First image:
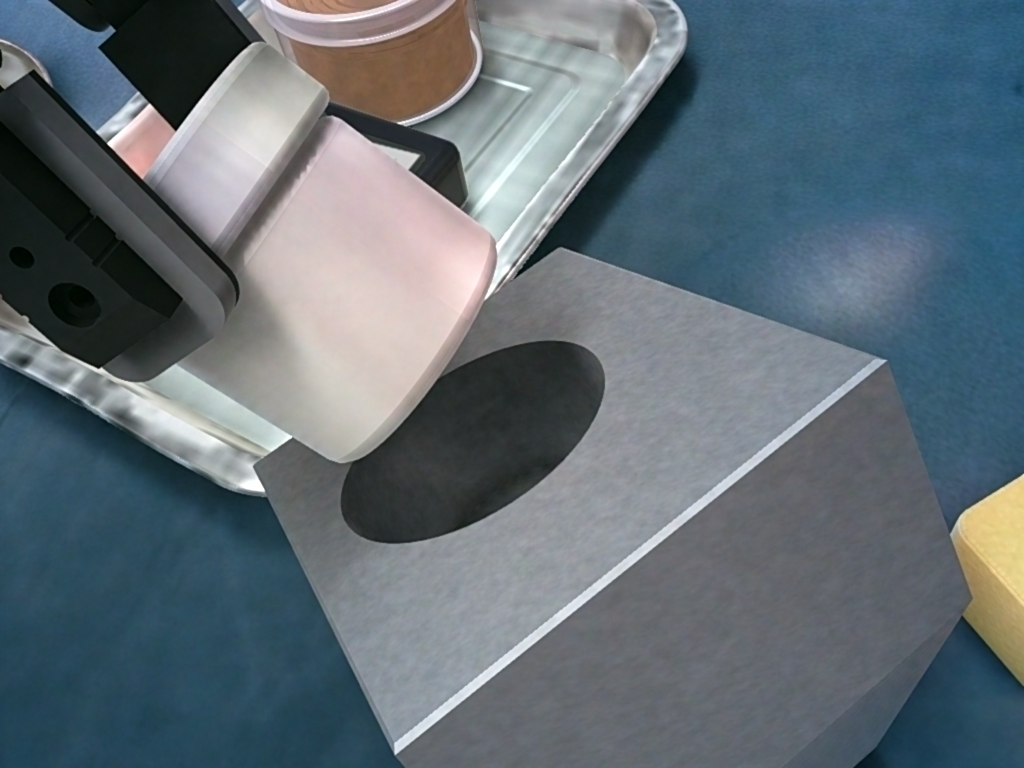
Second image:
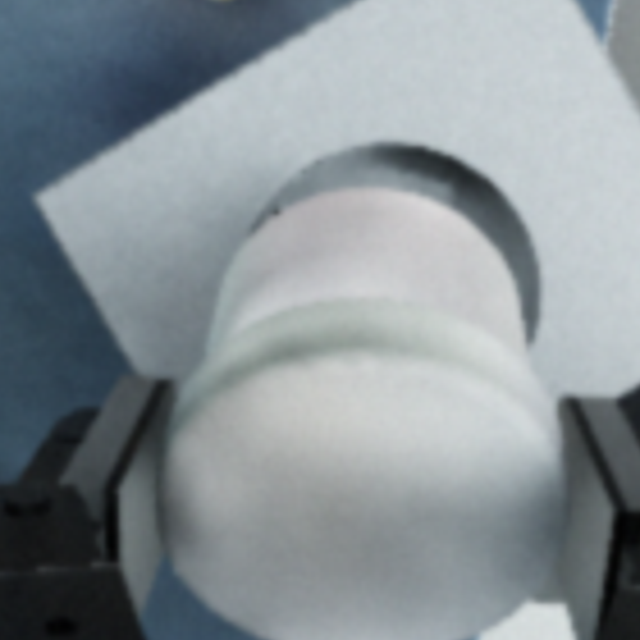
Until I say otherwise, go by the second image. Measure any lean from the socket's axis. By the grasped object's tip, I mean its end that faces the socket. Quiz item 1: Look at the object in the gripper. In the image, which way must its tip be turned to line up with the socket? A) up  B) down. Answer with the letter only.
B
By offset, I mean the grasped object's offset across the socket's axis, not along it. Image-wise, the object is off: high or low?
Low
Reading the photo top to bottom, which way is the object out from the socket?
Toward the bottom
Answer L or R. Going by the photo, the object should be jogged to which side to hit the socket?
R
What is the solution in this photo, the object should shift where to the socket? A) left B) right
B
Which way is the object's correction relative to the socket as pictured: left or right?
Right
